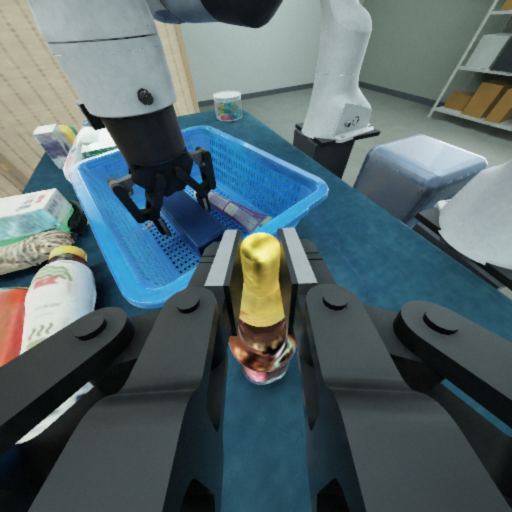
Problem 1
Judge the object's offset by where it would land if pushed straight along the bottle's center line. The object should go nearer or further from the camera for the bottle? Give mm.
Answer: Nearer, 5 mm.
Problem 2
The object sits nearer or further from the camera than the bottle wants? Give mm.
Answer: Further, 5 mm.
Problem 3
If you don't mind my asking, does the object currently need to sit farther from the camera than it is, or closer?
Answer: closer
